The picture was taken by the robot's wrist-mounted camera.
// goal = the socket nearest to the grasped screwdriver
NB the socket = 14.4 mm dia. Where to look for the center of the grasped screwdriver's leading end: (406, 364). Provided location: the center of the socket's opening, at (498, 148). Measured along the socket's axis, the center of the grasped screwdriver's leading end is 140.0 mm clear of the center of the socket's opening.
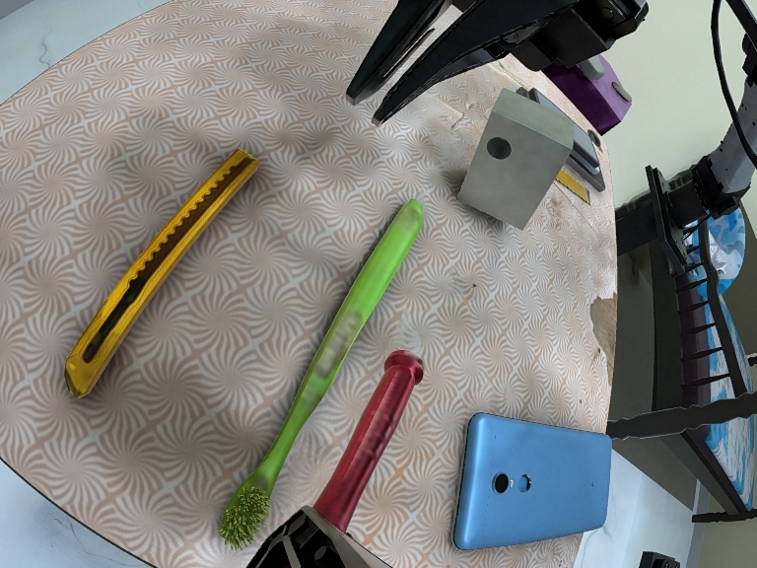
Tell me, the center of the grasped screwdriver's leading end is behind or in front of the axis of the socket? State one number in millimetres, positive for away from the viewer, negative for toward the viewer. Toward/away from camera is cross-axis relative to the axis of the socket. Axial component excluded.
2.8
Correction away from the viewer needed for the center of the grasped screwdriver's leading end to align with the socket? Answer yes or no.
no
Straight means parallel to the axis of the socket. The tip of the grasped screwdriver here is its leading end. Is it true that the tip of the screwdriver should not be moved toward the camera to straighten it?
No
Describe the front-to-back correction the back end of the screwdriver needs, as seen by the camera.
Leaning away from the camera
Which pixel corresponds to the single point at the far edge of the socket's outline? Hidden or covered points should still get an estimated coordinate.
(495, 158)
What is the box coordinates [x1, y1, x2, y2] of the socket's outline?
[486, 137, 511, 159]
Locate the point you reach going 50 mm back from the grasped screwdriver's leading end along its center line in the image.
(347, 483)
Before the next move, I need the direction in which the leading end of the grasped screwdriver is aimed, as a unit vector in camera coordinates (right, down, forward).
[0.34, -0.42, 0.84]
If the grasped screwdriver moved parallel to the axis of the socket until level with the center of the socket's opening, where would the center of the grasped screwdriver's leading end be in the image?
(497, 152)
